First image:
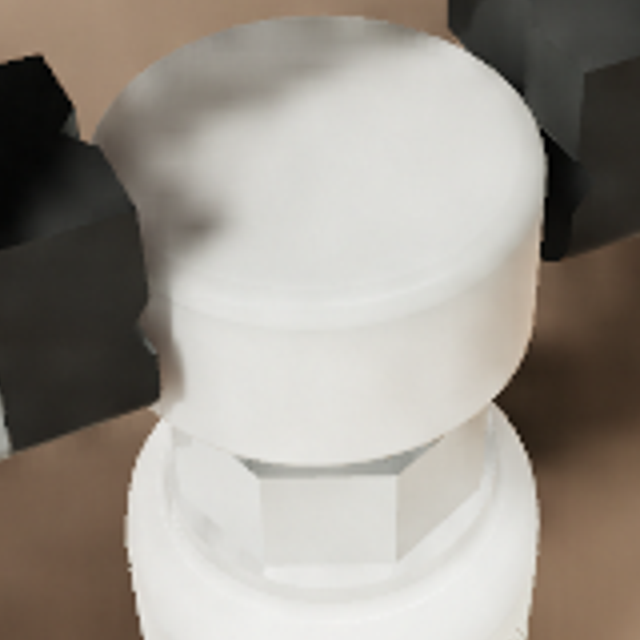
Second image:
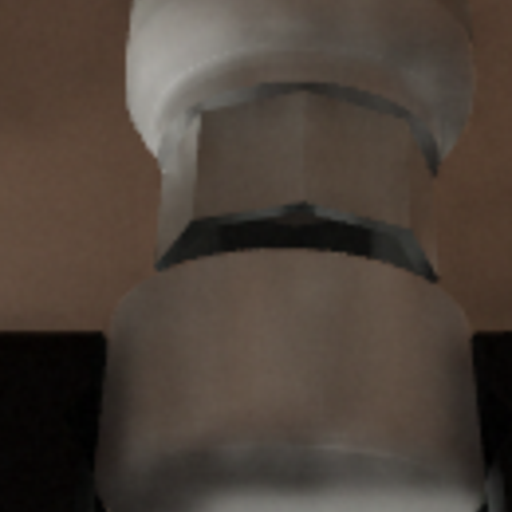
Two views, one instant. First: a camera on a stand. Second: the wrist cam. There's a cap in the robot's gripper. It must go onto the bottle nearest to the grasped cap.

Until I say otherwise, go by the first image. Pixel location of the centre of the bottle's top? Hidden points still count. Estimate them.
[328, 349]
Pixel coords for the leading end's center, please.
[321, 301]
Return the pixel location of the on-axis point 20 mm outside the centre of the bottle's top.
[322, 142]
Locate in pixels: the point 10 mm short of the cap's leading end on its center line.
[317, 193]
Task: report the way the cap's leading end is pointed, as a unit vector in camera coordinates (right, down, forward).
[-0.01, 0.73, 0.69]
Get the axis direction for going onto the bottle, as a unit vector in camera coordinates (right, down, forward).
[-0.01, 0.70, 0.71]
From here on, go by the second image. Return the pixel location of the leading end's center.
[288, 335]
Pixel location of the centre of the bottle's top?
[295, 273]
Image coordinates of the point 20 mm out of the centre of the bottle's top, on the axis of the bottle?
[291, 511]
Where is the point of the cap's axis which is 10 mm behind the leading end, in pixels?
[287, 453]
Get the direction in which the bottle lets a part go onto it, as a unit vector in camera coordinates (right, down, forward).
[0.06, -0.84, 0.54]
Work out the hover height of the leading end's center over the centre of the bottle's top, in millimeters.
5.6 mm
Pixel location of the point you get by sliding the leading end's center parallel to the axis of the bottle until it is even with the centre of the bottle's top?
[289, 274]
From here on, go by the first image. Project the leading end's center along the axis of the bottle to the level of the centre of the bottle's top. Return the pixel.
[323, 354]
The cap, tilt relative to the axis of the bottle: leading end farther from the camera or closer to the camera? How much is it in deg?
Closer, 2 deg
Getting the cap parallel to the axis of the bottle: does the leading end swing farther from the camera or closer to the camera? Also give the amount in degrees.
Farther, 2 deg
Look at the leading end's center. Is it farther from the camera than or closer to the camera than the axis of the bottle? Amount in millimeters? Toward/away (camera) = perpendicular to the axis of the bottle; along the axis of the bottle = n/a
Closer, 0.5 mm
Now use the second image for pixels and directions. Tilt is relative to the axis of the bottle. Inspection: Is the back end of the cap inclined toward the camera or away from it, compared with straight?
The back end is inclined 2° toward the camera.
